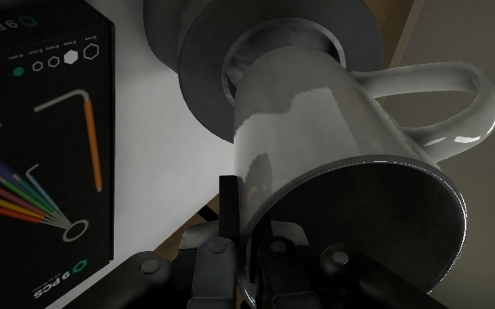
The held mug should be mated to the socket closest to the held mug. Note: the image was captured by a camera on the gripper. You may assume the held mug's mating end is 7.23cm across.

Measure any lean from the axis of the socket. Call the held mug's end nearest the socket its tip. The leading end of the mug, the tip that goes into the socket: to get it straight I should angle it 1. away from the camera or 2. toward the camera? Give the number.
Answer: 2
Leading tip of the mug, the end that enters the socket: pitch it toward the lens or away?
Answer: Toward the lens
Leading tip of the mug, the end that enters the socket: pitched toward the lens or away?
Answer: Away
